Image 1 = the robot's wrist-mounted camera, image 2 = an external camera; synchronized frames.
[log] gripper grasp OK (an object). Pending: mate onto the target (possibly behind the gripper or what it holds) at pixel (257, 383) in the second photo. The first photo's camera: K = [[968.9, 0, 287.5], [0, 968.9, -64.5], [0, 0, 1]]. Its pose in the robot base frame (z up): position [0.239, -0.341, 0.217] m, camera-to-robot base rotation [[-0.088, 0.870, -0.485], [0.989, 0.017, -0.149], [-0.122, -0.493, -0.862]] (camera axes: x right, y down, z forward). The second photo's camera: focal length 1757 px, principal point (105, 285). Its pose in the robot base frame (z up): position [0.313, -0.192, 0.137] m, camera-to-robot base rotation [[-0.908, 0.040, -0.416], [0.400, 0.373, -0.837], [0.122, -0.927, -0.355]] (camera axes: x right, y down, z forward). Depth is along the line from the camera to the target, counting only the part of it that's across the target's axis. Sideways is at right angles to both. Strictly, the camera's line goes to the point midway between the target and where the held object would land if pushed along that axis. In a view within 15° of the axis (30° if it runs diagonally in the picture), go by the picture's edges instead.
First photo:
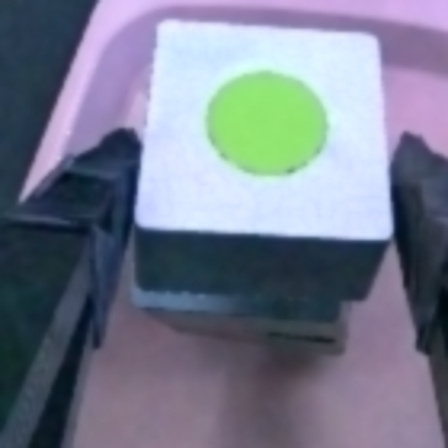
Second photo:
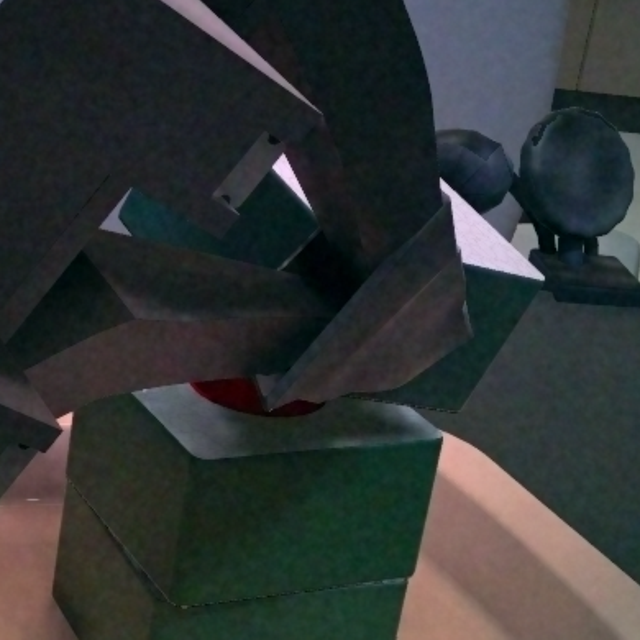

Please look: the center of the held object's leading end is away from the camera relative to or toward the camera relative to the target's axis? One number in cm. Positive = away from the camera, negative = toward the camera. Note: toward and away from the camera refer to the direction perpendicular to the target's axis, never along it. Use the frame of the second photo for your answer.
-0.37
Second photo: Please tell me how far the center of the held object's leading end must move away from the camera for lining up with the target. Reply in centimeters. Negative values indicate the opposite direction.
0.37
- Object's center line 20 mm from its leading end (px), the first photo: (266, 125)
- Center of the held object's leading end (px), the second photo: (285, 314)
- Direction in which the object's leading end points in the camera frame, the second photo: [-0.43, 0.81, 0.39]
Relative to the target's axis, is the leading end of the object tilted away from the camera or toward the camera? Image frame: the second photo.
Away
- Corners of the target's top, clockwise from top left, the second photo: (76, 335), (307, 322), (452, 435), (196, 459)
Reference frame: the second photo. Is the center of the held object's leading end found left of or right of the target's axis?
Right
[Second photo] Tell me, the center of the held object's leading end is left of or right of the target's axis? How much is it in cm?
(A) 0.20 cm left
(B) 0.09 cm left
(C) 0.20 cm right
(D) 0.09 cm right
C
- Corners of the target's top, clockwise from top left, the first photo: (157, 102), (352, 111), (340, 324), (124, 307)
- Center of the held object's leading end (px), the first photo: (255, 191)
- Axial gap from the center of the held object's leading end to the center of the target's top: 1.17 cm
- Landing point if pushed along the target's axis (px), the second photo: (271, 397)
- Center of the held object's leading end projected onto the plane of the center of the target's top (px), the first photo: (265, 208)
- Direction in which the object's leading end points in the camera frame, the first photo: [-0.11, 0.69, 0.72]
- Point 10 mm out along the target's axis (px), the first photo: (233, 191)
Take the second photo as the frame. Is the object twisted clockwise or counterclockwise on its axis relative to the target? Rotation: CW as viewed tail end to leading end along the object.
Counterclockwise
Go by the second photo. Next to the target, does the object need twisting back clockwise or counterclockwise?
clockwise
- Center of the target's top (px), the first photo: (242, 205)
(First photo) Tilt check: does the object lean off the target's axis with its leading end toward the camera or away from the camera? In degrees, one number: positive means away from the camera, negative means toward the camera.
-5.5
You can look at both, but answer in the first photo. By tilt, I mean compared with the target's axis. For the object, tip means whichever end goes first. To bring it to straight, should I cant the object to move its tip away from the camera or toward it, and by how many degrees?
Tip away from the camera, 5.5°
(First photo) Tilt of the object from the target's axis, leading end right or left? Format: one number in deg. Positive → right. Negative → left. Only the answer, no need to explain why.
-18.4
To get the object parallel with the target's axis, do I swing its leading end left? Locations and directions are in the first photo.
No
